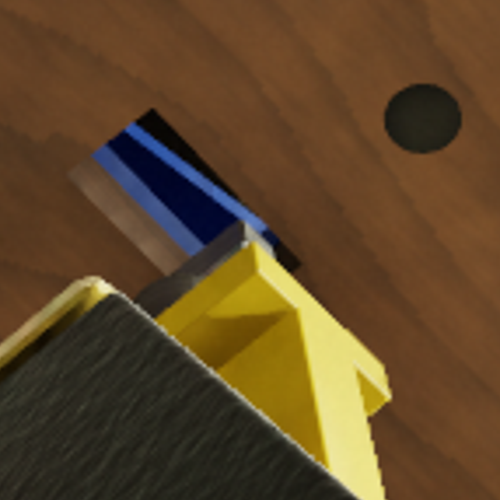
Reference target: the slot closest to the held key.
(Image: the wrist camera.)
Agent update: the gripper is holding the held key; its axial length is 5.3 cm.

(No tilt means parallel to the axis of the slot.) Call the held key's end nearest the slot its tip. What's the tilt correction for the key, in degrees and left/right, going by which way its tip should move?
7° right
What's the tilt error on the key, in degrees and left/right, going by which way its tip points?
7° left
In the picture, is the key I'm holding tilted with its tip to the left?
Yes
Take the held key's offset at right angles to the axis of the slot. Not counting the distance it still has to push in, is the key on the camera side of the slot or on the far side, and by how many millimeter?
On the far side, 2.6 mm.
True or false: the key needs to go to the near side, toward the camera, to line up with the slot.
True
